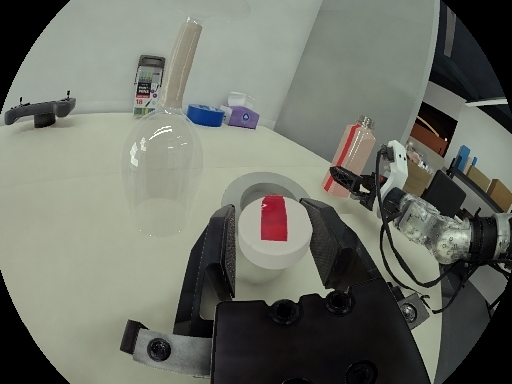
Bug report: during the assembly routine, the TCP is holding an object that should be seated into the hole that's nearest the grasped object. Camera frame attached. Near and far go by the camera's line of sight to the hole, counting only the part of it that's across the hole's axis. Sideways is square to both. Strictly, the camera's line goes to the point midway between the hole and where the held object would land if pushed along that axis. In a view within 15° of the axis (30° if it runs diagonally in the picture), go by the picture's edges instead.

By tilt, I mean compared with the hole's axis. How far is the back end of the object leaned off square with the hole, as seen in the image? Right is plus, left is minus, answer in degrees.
-10.9°

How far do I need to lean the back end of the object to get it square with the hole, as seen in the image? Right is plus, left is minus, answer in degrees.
10.9°

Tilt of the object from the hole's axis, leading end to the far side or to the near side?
Near side

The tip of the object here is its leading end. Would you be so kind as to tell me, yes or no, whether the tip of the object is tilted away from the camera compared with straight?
No

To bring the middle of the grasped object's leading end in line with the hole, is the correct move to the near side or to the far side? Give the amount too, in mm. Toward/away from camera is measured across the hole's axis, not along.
Far side, 26.3 mm

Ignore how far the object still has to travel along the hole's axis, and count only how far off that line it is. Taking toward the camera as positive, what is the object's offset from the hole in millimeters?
26.3 mm
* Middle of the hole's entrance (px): (270, 204)
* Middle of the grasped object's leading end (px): (274, 236)
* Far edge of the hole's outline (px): (278, 184)
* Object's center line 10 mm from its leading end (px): (275, 226)
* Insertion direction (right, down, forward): [-0.14, 0.65, 0.74]
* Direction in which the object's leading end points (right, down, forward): [0.03, 0.74, 0.68]
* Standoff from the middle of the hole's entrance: 6.6 mm
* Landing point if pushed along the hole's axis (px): (272, 241)
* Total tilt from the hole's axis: 11.2°
